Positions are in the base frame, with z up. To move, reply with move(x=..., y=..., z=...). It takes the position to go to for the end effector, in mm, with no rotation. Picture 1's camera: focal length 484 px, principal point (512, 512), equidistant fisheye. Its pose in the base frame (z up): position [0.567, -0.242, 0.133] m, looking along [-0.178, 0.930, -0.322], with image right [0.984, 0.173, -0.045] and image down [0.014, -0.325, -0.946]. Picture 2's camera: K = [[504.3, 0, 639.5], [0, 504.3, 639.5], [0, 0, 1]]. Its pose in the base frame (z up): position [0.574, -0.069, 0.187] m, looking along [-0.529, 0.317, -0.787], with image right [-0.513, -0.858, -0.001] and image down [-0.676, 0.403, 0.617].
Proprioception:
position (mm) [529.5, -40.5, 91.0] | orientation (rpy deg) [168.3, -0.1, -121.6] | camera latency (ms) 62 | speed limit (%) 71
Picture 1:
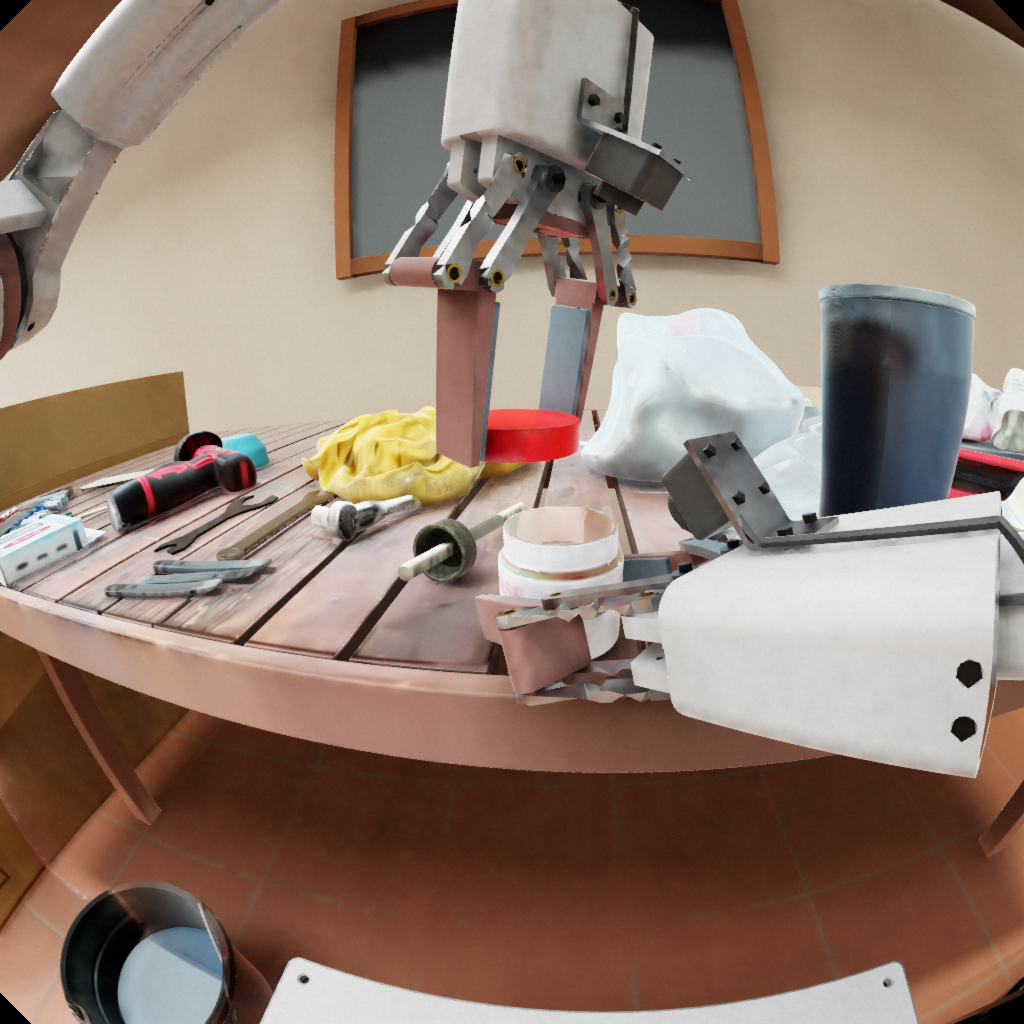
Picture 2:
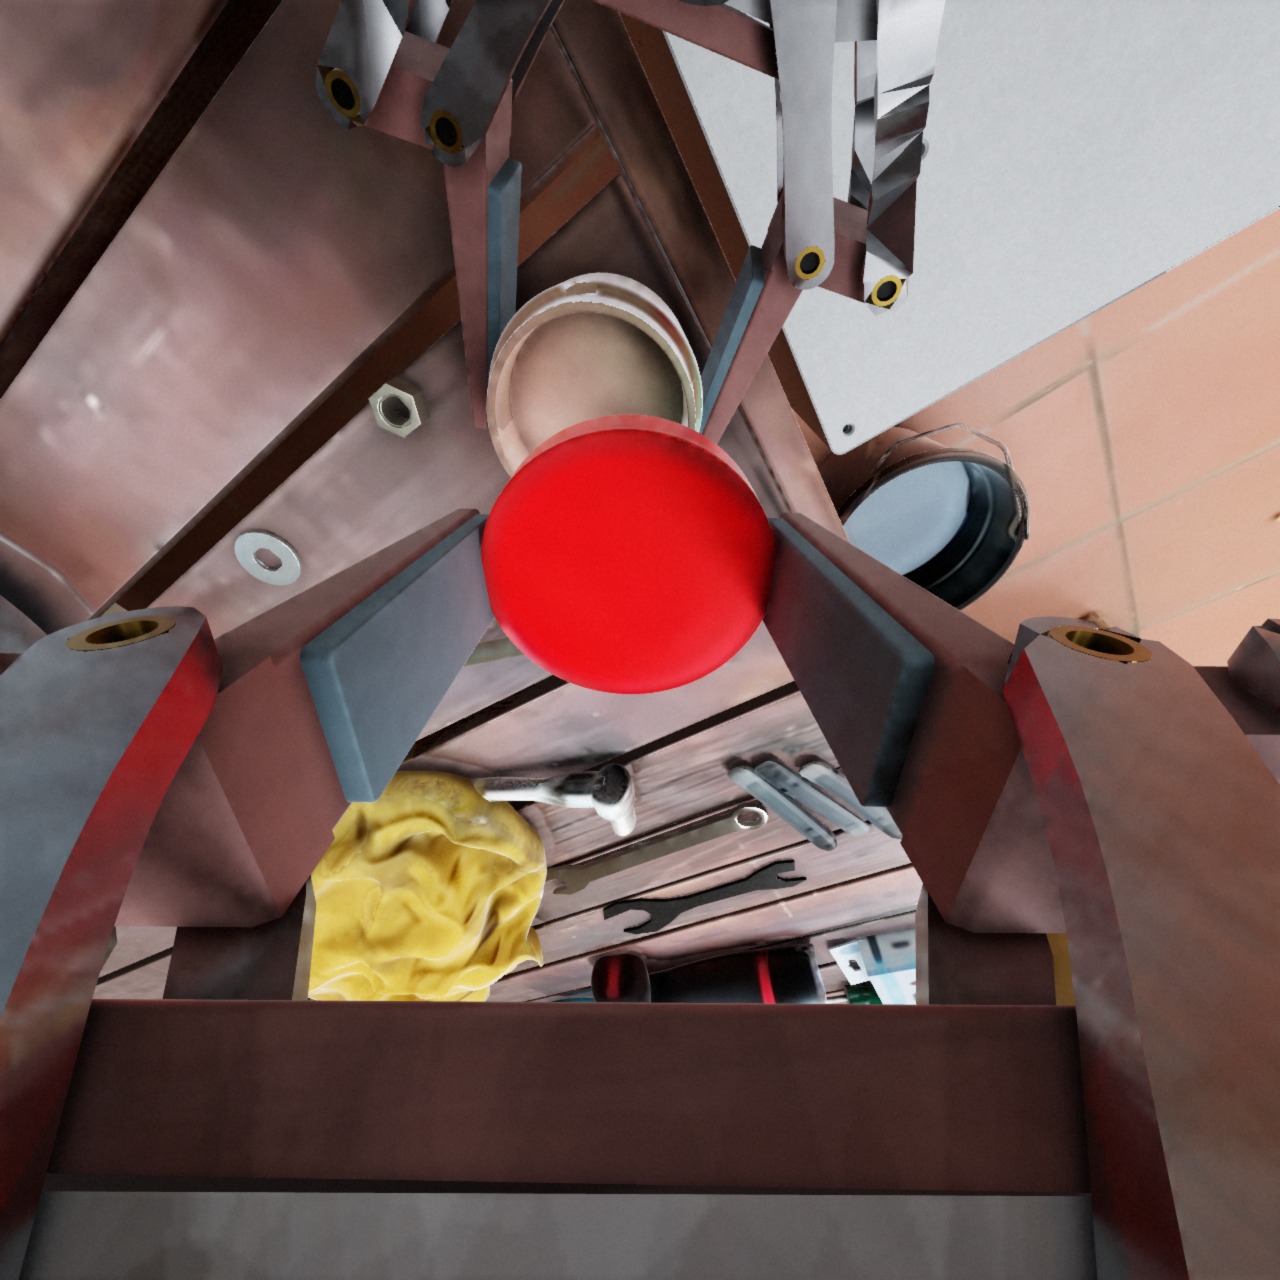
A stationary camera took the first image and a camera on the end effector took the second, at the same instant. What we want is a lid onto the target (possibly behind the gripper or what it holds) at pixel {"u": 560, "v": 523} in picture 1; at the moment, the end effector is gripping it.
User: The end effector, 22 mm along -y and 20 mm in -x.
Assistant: move(x=509.5, y=-62.5, z=91.0)
